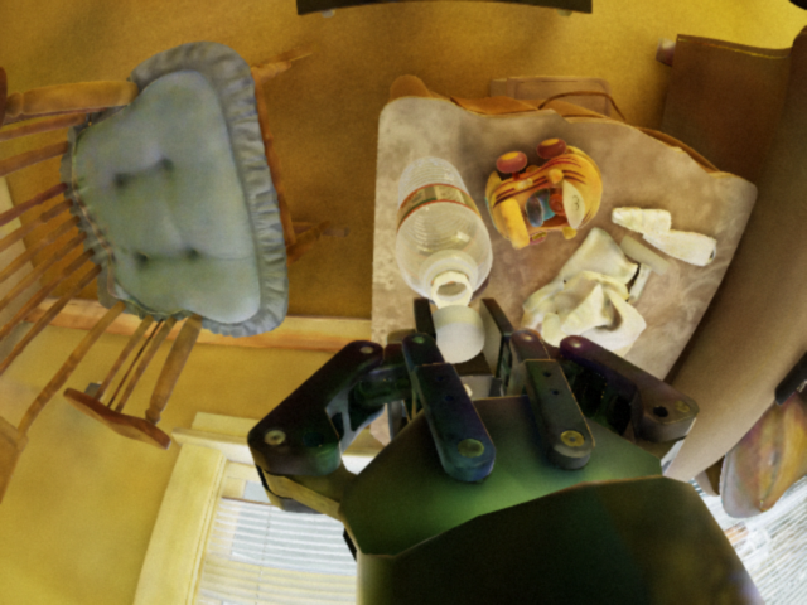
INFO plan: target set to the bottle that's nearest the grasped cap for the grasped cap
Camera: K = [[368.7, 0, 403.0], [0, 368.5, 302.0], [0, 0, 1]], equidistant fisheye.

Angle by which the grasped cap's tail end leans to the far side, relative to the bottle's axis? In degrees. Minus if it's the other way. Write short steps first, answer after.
If it were straight, the grasped cap would be seen about 42° from end-on
It's seen about 40° from end-on
Its tail end leans 42 - 40 = 2° to the near side, so its leading end points to the far side
=> -2

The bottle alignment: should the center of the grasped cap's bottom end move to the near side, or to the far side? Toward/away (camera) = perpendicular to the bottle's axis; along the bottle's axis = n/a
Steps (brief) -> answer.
Leading end at (453, 328), bottle at (452, 295)
Gap along the axis ≈ 33.1 mm
Pushed straight on, it lands at (446, 288)
Its miss has a component of 8.2 px to the near side
Scale that way ≈ 1.47 px/mm
Offset = 8.2 / 1.47 = 5.6 mm
=> far side

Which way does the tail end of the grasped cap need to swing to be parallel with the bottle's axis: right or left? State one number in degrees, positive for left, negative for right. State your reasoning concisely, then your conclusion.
Leading end at (453, 328)
10 mm back along its center line: (456, 342)
If it were straight, that would be at (455, 342)
The difference has a component of 0.5 px right
At about 2.2 px/mm, that's 0.5 / 2.2 = 0.2 mm
Its tail end leans asin(0.2 / 10) = 1° that way, so its leading end points left
=> 1
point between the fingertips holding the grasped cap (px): (452, 317)
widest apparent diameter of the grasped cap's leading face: 59 px
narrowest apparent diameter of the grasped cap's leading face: 45 px
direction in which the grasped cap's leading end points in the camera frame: [-0.02, -0.58, 0.82]
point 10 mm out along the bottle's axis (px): (454, 306)
